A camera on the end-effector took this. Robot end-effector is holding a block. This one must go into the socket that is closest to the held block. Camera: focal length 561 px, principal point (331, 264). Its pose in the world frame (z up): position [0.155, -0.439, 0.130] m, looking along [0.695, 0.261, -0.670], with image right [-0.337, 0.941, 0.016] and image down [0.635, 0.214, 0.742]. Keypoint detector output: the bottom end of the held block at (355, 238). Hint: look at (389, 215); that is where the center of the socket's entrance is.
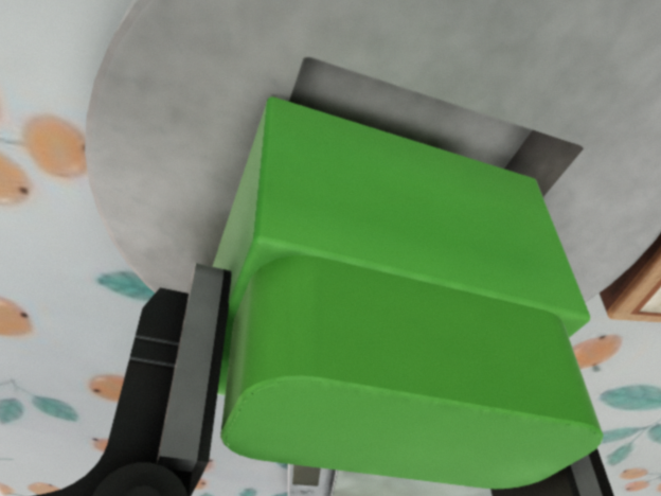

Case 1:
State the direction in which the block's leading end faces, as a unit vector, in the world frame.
[-0.01, -0.01, -1.00]
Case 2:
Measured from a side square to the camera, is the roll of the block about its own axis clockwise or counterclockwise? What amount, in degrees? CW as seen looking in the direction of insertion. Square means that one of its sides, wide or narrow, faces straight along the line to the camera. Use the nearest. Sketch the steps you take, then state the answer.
Across its leading end, its midline runs from (231, 207) to (465, 265)
Square to the camera, that would run from (230, 247) to (482, 229)
So it's rolled about 25° clockwise
So: clockwise, 25 degrees
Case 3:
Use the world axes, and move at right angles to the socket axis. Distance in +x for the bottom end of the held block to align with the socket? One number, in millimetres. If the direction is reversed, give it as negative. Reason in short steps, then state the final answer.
Move right ≈ 8.9 mm, along [-0.45, 0.89, 0.00]
Move away from the camera ≈ -3.4 mm, along [0.89, 0.45, 0.00]
x: 8.9 × -0.45 + -3.4 × 0.89 = -7.0 mm
So: -7.0
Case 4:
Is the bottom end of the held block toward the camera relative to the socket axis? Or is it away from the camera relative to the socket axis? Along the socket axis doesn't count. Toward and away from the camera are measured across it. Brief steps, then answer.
Leading end at (355, 238), socket at (389, 215)
Gap along the axis ≈ 3.4 mm
Pushed straight in, it lands at (354, 228)
Its miss has a component of 10.0 px away from the camera
Scale that way ≈ 2.92 px/mm
Offset = 10.0 / 2.92 = 3.4 mm
So: away
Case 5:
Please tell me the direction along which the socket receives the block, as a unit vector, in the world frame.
[0.00, 0.00, -1.00]
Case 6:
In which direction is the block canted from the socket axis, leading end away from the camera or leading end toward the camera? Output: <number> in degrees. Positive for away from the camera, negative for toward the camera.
-1
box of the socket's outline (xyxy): [231, 55, 585, 316]
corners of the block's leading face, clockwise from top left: (268, 94), (538, 178), (410, 330), (204, 287)
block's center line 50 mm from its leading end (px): (368, 430)
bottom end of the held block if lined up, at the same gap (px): (391, 224)
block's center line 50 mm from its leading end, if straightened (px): (367, 428)
